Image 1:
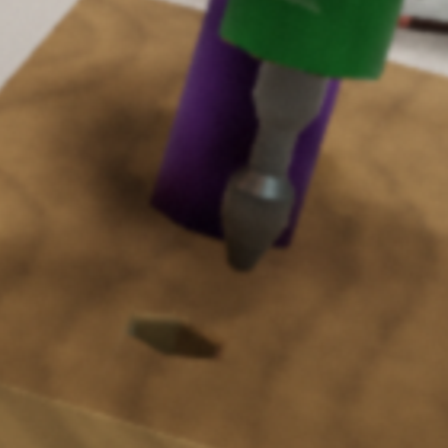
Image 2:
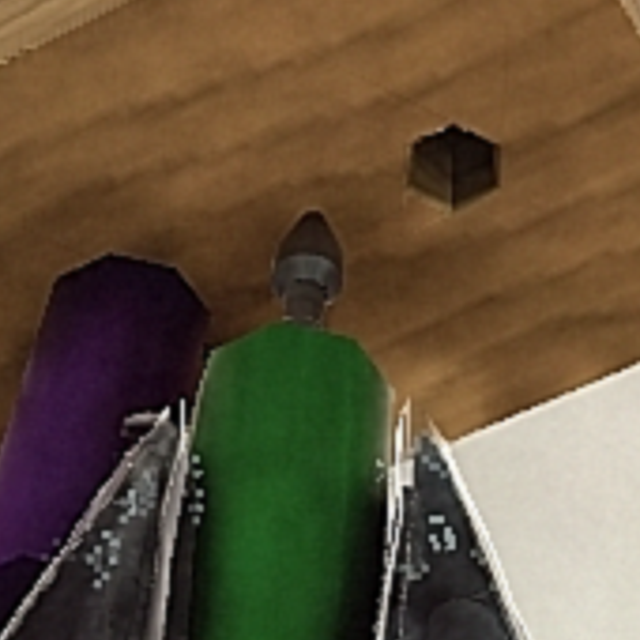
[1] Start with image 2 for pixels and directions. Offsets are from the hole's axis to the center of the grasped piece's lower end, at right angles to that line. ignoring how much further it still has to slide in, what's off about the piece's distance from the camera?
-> it's too far
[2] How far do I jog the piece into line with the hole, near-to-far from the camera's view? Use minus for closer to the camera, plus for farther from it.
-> -2.7 mm
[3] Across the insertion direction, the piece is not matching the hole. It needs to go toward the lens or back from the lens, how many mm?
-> Toward the lens, 2.7 mm.
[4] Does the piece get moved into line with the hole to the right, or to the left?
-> right
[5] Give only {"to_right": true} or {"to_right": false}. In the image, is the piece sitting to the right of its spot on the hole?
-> {"to_right": false}
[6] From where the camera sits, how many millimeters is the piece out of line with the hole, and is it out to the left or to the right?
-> 9.2 mm, to the left
